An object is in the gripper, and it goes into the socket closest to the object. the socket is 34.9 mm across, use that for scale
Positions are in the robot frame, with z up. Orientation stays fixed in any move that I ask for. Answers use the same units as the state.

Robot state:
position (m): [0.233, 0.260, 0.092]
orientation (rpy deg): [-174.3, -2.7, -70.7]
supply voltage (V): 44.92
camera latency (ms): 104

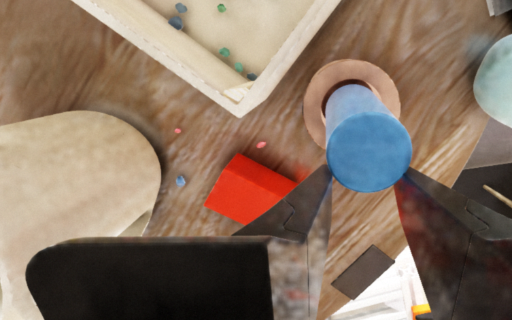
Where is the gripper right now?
[0.233, 0.260, 0.092]
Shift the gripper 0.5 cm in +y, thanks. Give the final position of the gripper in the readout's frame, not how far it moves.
[0.233, 0.265, 0.092]
